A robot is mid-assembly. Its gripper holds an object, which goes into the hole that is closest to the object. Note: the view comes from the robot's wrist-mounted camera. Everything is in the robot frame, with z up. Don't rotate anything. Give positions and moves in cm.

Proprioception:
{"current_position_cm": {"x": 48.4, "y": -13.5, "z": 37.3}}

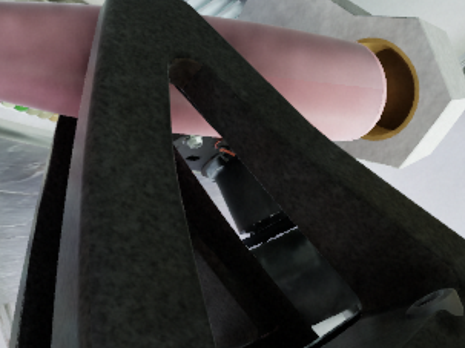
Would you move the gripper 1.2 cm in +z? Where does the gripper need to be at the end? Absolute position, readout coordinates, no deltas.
{"x": 48.4, "y": -13.5, "z": 38.5}
